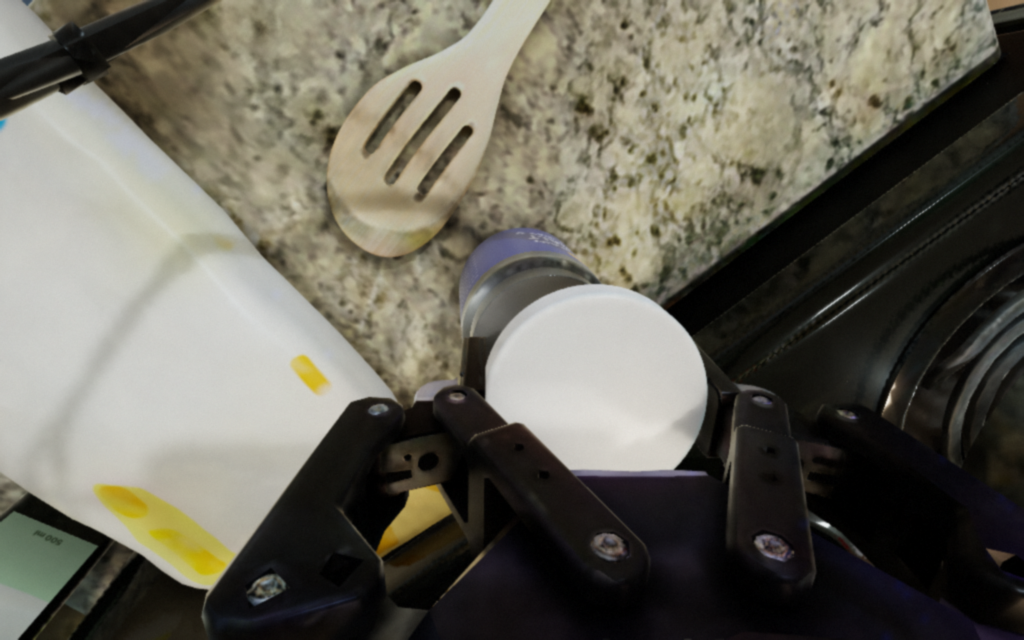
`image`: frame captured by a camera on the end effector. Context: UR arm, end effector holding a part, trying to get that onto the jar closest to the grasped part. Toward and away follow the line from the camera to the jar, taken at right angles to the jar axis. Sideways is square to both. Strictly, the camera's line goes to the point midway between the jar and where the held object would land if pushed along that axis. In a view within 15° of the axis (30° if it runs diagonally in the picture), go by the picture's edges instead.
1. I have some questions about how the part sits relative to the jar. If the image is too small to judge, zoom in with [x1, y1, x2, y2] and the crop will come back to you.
[310, 210, 730, 630]
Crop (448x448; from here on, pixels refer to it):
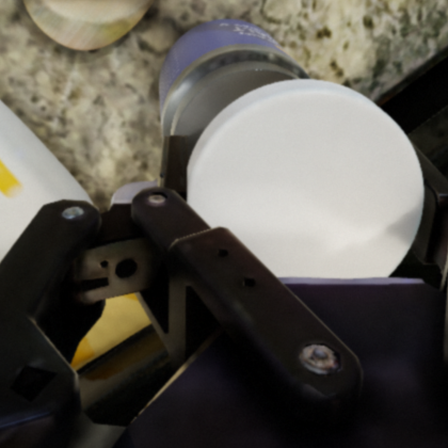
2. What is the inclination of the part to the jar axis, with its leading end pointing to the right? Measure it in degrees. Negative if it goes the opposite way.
1
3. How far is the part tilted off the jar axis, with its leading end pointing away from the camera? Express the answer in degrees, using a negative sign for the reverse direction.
7
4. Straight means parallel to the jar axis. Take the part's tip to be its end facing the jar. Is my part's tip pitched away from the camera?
Yes.
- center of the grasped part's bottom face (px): (298, 192)
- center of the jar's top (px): (253, 149)
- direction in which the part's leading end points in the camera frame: [-0.06, -0.26, 0.96]
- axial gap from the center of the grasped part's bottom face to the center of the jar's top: 36.8 mm
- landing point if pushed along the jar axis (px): (269, 141)
